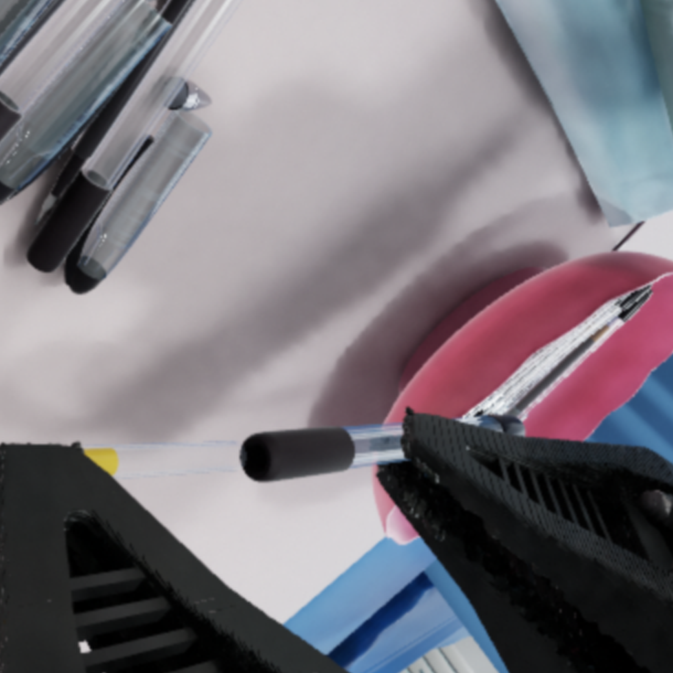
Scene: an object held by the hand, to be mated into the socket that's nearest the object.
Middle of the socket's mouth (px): (255, 457)
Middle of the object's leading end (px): (236, 455)
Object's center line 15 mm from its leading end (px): (179, 458)
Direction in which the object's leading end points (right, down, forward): [0.73, 0.18, 0.66]
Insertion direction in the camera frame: [0.72, 0.17, 0.67]
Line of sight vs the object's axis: 44 degrees
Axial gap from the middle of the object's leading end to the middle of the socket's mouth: 0.24 cm
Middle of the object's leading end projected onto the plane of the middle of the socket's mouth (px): (244, 455)

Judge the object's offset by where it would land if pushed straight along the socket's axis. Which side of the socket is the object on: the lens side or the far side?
the far side

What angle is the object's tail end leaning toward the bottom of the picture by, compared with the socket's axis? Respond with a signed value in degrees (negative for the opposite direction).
0

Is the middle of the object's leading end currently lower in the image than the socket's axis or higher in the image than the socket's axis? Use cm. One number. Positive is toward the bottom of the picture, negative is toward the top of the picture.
-0.06
